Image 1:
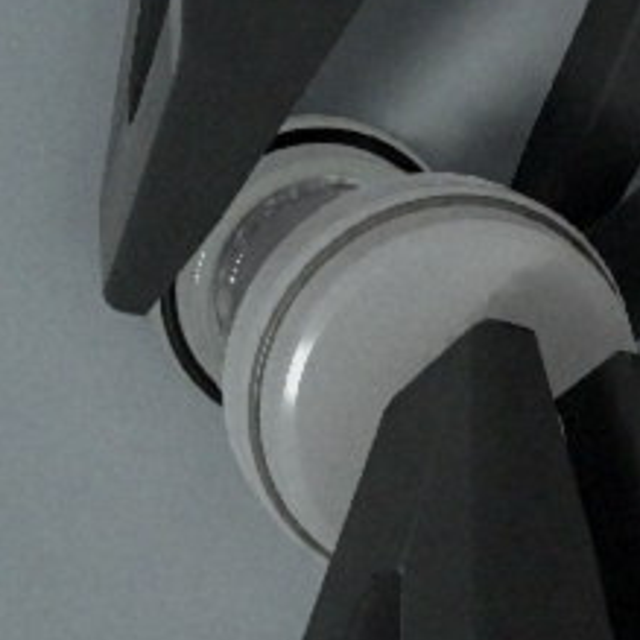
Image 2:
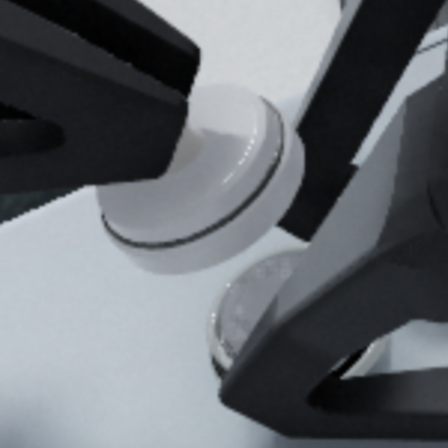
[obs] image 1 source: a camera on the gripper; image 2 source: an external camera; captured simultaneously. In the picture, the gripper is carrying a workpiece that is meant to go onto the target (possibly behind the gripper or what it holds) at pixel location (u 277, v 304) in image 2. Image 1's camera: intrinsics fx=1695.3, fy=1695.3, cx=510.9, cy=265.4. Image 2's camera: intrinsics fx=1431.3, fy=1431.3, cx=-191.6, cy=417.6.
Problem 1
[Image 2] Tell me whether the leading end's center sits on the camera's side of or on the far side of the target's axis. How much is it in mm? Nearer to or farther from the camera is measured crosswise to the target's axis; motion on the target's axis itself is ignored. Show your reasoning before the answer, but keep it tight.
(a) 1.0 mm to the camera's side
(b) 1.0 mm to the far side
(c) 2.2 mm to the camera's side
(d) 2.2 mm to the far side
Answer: Image 2: leading end at (207, 195), target at (277, 304)
Image 1: leading end at (421, 370), target at (337, 297)
Let g be the gap along the axis, d the offset away from image 2's camera, and s the offset to the right in image 2
s ≈ 1.7 mm
In image 2 it looks 18.7 mm out along the axis: 0.7 g + 0.72 d = 18.7
In image 1 it looks 0.1 mm across the axis (down is positive): 0.88 d - 0.48 s = 0.1
Solving: g = 25.6 mm, d = 1.0 mm
Final answer: b

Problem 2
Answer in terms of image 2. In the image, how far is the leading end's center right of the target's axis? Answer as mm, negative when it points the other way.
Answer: 1.7

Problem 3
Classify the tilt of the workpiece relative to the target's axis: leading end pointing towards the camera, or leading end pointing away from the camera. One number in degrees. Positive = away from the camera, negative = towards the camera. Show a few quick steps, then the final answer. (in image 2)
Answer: If it were straight, the workpiece would be seen about 49° from end-on
It's seen about 50° from end-on
Its tail end leans 50 - 49 = 1° away from the camera, so its leading end points towards the camera
Final answer: -1
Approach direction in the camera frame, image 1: [-0.38, -0.24, 0.89]
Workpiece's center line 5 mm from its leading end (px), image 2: (192, 173)
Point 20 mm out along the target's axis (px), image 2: (219, 229)
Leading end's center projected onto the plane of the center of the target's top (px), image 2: (284, 293)
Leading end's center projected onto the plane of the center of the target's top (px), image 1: (320, 283)

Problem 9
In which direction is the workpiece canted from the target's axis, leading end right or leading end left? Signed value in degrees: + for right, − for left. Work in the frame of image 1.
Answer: 1
